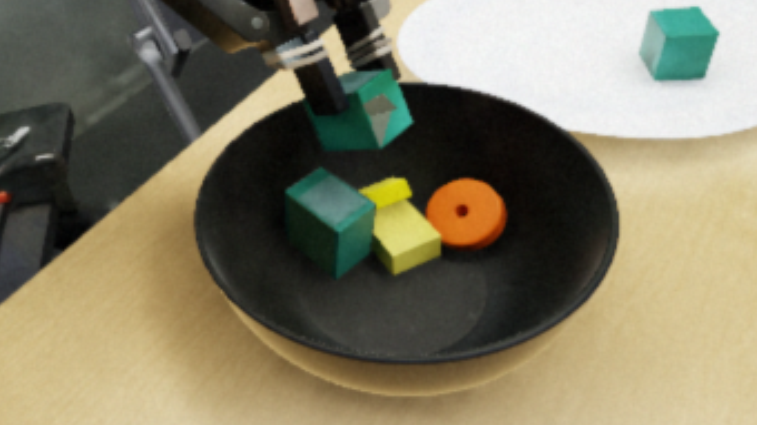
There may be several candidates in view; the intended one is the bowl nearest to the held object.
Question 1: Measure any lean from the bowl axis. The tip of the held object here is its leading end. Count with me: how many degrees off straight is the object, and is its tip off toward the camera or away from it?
18 degrees, toward the camera.

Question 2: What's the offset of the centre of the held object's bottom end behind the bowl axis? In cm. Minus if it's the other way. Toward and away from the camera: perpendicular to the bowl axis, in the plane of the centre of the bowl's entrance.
+2.3

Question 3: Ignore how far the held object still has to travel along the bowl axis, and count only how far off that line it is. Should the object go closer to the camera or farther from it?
Closer

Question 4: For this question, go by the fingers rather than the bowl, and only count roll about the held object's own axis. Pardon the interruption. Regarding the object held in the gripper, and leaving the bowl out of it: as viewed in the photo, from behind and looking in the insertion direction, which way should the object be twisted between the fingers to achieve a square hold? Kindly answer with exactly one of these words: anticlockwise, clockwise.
clockwise

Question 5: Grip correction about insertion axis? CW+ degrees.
+14°

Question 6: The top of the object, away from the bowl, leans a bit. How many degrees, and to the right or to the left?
16° to the left

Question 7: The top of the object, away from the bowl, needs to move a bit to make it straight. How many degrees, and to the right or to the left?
16° to the right
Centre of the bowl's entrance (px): (381, 189)
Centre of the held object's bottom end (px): (368, 138)
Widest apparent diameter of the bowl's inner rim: 410 px
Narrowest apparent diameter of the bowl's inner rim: 269 px
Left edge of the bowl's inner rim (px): (202, 195)
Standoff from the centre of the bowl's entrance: 1.1 cm
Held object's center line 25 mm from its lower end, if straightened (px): (365, 93)
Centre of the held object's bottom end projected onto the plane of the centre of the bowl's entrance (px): (369, 155)
